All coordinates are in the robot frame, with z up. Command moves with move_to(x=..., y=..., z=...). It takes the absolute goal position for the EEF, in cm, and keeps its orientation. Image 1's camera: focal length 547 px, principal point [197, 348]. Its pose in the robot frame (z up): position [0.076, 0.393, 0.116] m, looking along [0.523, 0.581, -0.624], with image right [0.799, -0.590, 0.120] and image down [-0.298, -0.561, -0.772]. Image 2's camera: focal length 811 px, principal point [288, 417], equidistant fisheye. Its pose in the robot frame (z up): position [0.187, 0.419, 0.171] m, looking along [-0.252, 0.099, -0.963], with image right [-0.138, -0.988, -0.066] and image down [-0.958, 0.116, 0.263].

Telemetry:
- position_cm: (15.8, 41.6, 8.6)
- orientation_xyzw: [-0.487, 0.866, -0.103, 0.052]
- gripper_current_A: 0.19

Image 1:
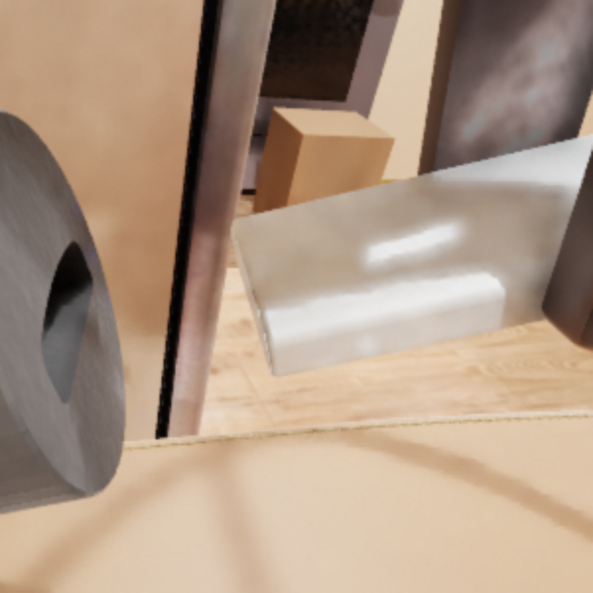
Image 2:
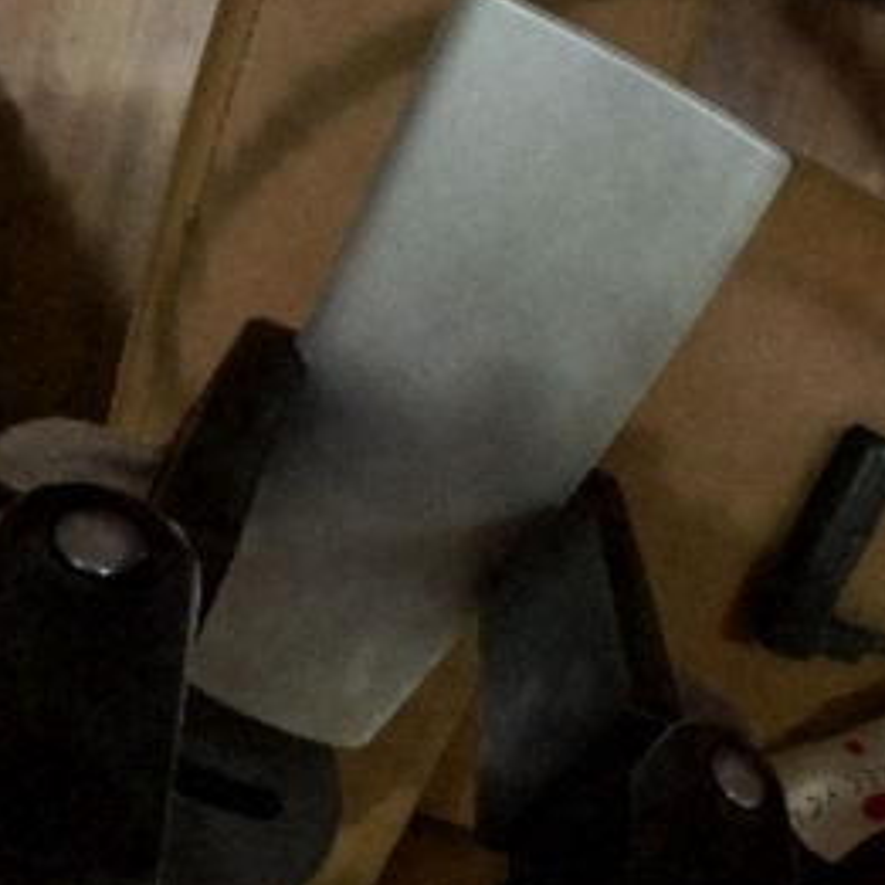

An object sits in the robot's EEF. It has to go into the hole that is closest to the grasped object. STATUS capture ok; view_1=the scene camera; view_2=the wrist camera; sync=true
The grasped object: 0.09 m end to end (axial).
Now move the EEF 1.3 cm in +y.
move_to(x=15.8, y=42.9, z=8.6)
